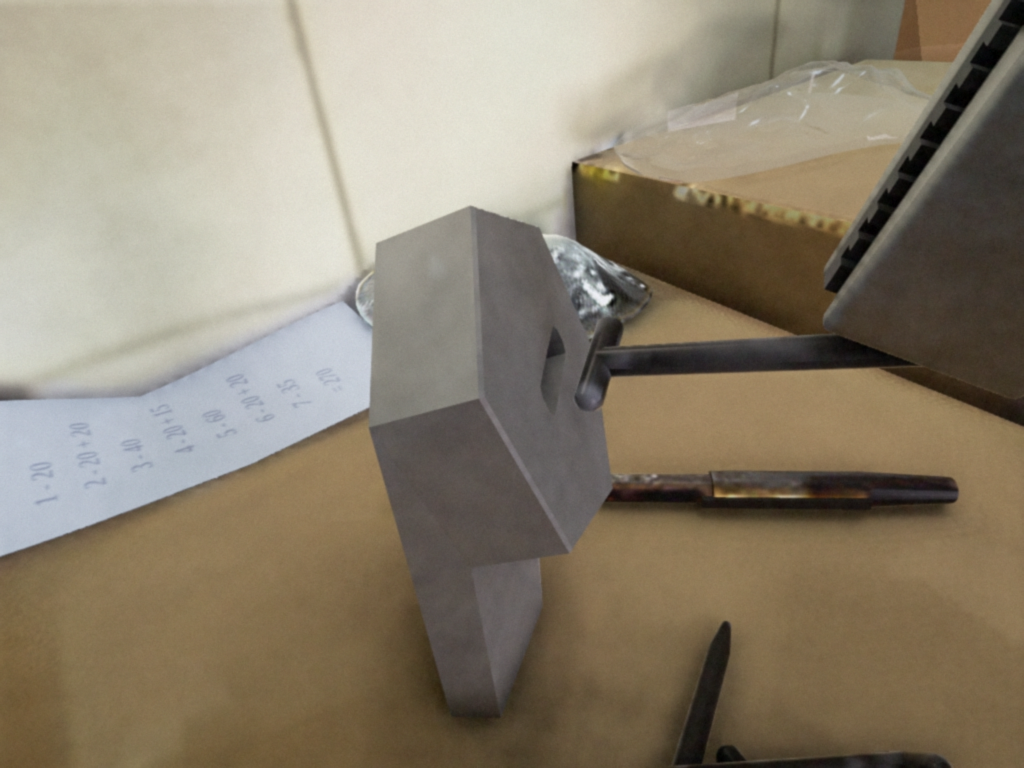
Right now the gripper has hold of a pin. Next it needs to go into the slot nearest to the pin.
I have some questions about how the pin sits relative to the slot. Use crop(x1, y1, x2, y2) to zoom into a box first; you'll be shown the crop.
crop(440, 110, 1000, 670)
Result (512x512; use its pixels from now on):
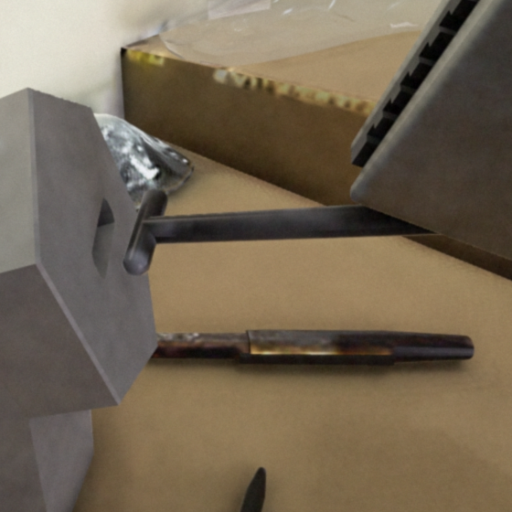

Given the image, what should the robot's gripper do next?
Tilt the pin's tail end 12 degrees up in the image and 7 degrees away from the camera, pivoting on its leading end. Roll it 9 degrees clockwise, as seen from its tail end. Move the pin 1 mm up in the image and 3 mm away from the camera. Then push it straight in.

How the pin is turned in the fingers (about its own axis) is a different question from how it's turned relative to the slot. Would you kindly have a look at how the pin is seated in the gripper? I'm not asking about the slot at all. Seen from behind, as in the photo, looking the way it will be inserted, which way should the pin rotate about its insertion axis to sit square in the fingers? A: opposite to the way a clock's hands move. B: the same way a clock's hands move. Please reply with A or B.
B

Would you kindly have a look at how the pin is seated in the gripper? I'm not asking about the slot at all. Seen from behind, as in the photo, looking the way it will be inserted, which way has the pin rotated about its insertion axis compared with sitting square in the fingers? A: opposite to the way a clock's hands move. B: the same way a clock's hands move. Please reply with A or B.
A
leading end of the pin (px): [133, 231]
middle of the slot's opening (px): [104, 236]
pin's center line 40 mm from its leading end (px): [383, 219]
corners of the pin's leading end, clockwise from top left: [142, 186], [148, 202], [124, 280], [117, 264]
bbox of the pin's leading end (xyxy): [117, 186, 148, 280]
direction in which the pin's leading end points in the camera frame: [-0.88, 0.03, 0.48]

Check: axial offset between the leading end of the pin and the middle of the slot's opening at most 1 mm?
no
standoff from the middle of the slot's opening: 7 mm
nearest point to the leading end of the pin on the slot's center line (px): [137, 227]
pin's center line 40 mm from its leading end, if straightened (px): [373, 167]
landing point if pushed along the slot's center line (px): [99, 240]
